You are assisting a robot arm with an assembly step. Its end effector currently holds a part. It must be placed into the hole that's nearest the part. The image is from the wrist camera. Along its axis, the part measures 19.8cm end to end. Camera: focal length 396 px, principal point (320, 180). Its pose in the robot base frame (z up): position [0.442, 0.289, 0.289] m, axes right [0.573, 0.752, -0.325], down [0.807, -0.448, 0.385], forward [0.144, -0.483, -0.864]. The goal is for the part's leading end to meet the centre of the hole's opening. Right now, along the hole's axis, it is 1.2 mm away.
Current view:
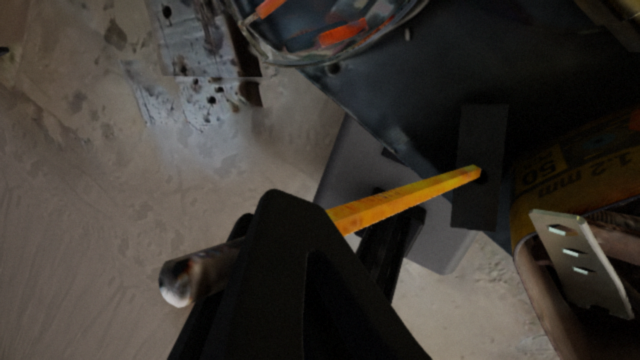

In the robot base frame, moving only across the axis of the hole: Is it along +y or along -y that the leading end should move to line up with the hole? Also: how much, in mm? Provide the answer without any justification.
-y, 2.7 mm

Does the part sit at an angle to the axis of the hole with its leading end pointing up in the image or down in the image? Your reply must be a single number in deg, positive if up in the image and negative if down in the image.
3

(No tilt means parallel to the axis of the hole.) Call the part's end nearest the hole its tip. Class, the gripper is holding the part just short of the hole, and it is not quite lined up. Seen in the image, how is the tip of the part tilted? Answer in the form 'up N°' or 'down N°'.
up 3°

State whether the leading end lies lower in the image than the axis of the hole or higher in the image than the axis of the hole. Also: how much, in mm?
higher, 4.6 mm

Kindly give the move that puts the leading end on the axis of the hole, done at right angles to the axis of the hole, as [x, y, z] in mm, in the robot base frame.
[3.4, -2.7, 1.5]

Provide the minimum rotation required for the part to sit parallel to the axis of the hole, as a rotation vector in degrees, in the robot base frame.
[-12, 3, -4]

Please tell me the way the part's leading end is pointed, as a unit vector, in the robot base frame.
[0.35, 0.08, -0.93]

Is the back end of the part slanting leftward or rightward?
It slants leftward.

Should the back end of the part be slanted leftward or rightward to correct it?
It should be slanted rightward.

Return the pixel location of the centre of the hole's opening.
(478, 177)

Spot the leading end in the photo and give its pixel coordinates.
(480, 169)

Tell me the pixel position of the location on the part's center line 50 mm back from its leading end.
(454, 178)

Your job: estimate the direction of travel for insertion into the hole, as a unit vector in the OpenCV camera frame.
[0.38, -0.06, 0.92]

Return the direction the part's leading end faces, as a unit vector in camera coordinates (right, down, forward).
[0.56, -0.11, 0.82]

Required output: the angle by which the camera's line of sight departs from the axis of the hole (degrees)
3 degrees

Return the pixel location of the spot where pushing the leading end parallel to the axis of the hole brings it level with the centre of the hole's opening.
(480, 169)
